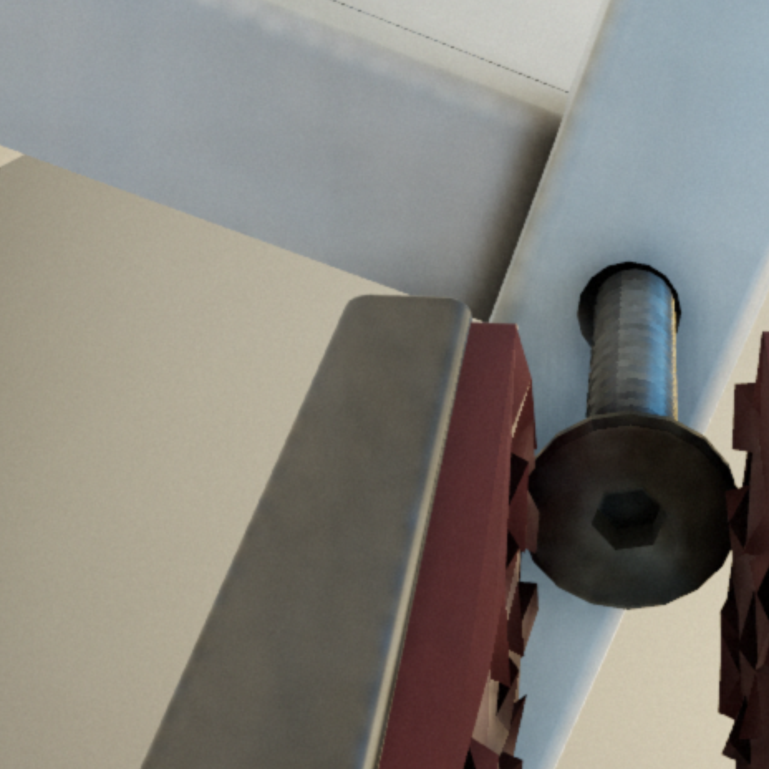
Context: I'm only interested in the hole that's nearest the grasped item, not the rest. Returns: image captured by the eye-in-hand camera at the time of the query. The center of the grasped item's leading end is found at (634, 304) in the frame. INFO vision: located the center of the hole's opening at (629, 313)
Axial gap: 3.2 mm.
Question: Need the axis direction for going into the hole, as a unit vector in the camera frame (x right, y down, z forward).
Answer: [0.01, -0.48, 0.88]
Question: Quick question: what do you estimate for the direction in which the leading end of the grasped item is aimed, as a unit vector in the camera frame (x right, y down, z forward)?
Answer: [0.03, -0.58, 0.82]
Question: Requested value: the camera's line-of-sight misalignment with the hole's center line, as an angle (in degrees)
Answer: 16°
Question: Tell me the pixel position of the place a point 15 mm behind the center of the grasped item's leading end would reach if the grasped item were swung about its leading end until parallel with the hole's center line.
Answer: (636, 385)
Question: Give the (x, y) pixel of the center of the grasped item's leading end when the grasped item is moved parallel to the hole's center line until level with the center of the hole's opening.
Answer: (634, 289)
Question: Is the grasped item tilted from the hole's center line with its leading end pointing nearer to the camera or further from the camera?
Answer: nearer
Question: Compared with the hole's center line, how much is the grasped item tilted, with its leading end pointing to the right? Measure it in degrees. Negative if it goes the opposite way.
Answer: 1
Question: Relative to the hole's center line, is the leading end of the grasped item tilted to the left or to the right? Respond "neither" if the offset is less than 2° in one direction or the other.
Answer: neither
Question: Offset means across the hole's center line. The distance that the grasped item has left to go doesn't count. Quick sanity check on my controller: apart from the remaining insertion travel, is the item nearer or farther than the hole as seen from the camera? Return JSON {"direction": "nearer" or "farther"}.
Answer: {"direction": "nearer"}
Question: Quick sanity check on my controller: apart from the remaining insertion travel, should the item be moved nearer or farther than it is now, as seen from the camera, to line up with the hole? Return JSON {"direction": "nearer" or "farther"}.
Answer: {"direction": "farther"}
